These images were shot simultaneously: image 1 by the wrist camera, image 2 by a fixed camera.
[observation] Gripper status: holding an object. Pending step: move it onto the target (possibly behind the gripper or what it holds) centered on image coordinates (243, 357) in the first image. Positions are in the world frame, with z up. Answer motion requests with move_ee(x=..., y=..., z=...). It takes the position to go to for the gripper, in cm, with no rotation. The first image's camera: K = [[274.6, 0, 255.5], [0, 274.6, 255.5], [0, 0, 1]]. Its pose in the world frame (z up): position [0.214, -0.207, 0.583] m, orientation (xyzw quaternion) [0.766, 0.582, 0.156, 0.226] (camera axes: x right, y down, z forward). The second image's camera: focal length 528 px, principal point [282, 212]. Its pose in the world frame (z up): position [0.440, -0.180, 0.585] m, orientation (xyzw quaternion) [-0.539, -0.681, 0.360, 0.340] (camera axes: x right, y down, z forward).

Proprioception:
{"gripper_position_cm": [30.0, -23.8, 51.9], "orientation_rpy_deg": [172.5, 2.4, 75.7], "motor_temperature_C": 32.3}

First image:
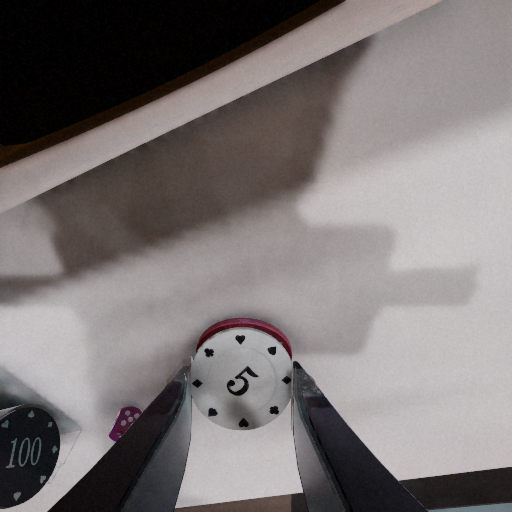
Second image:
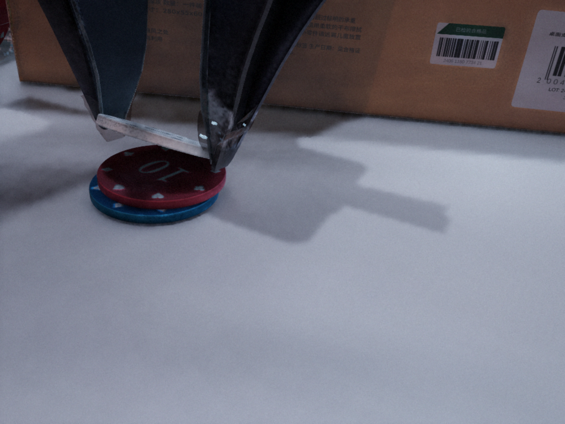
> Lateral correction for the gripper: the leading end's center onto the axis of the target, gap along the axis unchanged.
move_ee(x=30.0, y=-23.8, z=51.9)

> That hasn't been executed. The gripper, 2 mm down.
move_ee(x=30.0, y=-23.8, z=51.7)
